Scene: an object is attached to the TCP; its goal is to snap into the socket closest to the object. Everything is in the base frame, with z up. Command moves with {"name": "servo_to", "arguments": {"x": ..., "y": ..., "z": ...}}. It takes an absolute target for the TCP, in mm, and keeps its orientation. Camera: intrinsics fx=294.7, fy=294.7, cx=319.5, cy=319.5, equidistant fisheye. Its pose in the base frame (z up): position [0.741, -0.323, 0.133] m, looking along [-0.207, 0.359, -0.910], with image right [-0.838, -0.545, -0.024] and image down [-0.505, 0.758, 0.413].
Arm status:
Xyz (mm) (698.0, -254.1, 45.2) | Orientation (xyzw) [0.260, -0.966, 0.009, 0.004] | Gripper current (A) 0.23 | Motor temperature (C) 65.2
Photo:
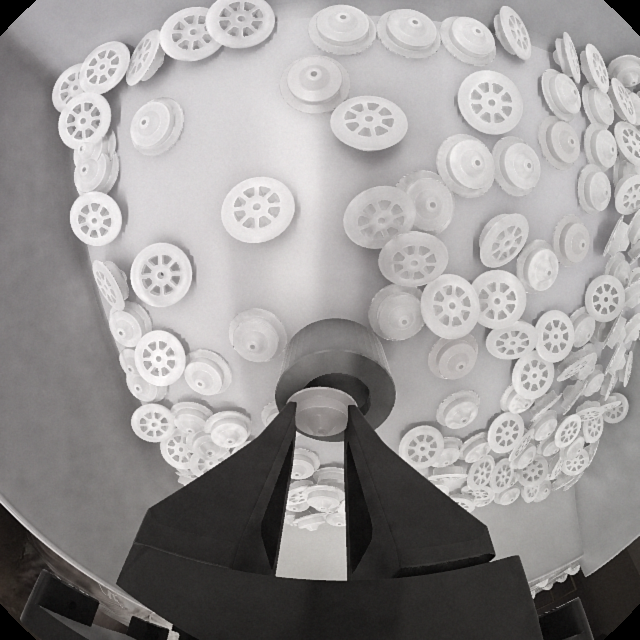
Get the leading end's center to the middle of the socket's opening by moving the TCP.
{"name": "servo_to", "arguments": {"x": 693.1, "y": -256.9, "z": 41.4}}
